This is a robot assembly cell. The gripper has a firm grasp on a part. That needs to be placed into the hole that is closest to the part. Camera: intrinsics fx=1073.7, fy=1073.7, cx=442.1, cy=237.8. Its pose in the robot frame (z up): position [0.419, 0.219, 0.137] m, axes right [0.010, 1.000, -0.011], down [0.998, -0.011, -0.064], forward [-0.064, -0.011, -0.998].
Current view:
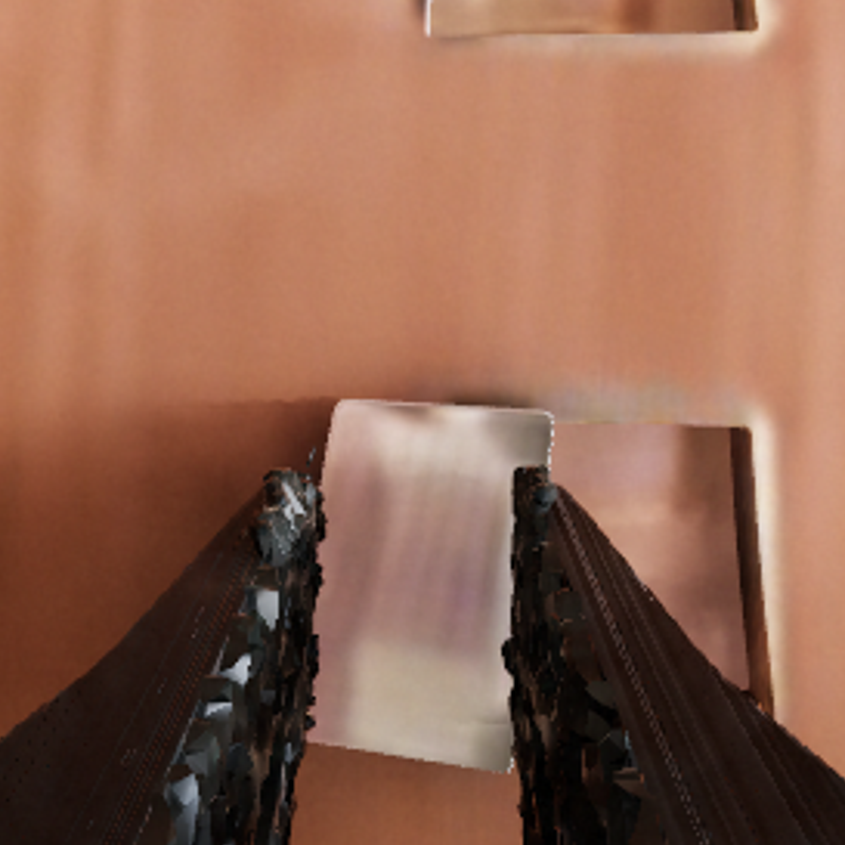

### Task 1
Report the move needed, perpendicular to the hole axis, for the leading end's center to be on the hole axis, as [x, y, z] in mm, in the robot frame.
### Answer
[1.4, 17.5, 0.0]
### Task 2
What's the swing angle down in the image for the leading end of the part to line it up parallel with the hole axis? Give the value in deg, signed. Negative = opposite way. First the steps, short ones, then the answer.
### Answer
Leading end at (417, 563)
10 mm back along its center line: (416, 587)
If it were straight, that would be at (413, 589)
The difference has a component of 2.6 px up in the image
At about 11.2 px/mm, that's 2.6 / 11.2 = 0.2 mm
Its rear end leans asin(0.2 / 10) = 1° that way, so its leading end points down in the image
Answer: -1
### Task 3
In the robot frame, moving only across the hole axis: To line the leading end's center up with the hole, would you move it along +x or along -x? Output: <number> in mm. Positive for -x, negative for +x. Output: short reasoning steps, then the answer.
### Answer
Move right ≈ 17.5 mm, along [0.01, 1.00, 0.00]
Move down in the image ≈ 1.2 mm, along [1.00, -0.01, 0.00]
x: 17.5 × 0.01 + 1.2 × 1.0 = 1.4 mm
Answer: -1.4
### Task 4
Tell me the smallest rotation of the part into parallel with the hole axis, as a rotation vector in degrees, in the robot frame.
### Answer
[1, 1, 0]
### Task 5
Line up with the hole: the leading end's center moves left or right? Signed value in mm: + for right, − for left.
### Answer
17.5
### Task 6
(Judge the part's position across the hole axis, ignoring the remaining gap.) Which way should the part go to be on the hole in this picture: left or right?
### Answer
right
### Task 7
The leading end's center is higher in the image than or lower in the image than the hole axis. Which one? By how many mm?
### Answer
Higher, 1.2 mm
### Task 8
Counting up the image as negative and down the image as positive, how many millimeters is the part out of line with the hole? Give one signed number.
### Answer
-1.2 mm
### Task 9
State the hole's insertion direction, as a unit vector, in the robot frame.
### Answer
[0.00, 0.00, -1.00]
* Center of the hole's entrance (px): (588, 568)
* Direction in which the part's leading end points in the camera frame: [-0.01, 0.09, 1.00]
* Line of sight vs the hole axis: 15°
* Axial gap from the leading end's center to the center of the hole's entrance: 3.2 mm
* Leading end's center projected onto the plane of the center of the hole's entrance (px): (418, 556)
